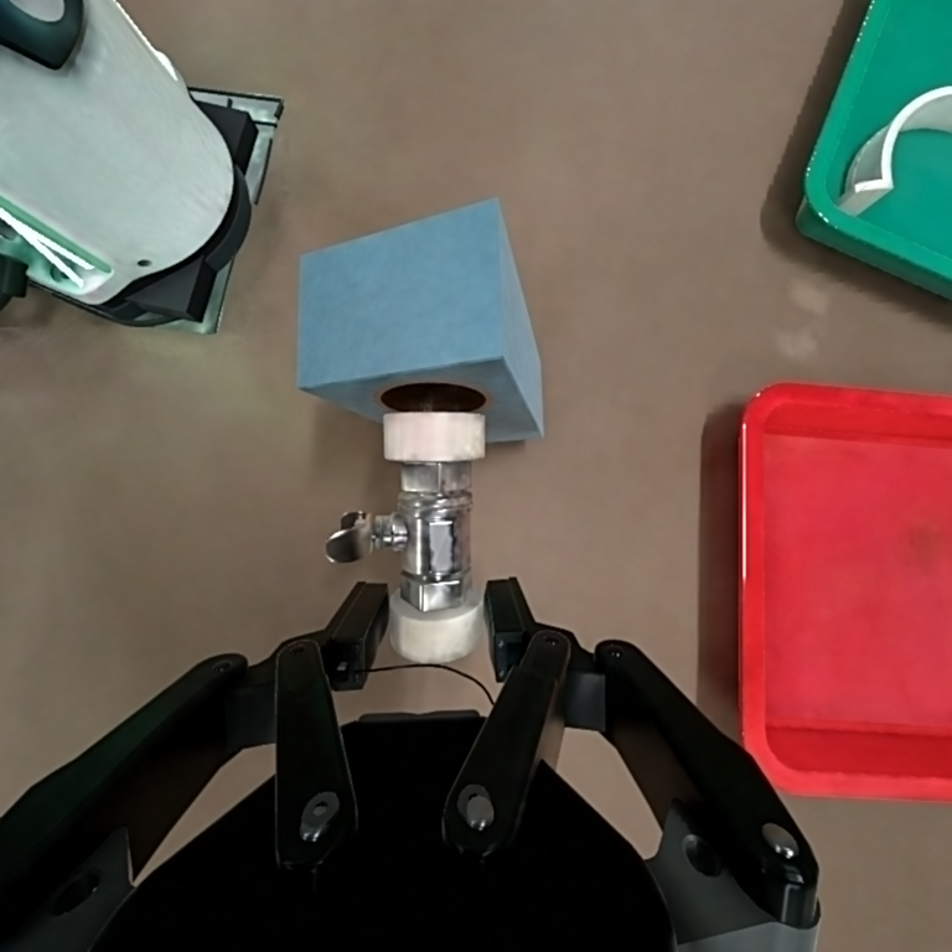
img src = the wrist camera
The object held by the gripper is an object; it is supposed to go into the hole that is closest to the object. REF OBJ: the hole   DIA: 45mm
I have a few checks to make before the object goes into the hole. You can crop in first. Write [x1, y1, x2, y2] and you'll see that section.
[240, 280, 670, 710]
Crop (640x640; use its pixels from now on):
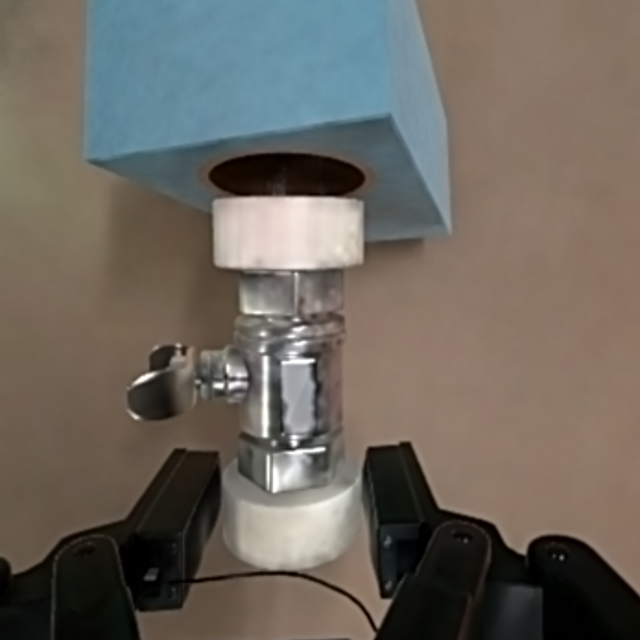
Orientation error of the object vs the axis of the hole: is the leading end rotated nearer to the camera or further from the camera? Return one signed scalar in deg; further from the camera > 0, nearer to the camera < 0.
-12
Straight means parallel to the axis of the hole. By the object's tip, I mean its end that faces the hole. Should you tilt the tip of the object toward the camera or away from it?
away
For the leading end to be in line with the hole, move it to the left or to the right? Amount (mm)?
left, 0.2 mm
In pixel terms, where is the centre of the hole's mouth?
[288, 180]
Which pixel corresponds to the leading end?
[289, 201]
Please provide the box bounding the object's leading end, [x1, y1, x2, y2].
[212, 196, 363, 205]
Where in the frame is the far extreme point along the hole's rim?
[288, 201]
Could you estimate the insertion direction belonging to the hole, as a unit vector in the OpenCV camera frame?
[-0.02, -1.00, 0.09]
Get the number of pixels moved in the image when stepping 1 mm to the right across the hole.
3.4
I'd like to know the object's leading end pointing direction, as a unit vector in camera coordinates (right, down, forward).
[0.00, -0.99, -0.12]
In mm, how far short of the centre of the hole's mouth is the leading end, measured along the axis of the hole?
5.6 mm
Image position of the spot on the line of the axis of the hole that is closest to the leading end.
[288, 199]
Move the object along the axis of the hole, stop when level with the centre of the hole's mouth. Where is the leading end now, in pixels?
[289, 183]
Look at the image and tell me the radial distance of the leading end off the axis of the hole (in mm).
2.0 mm
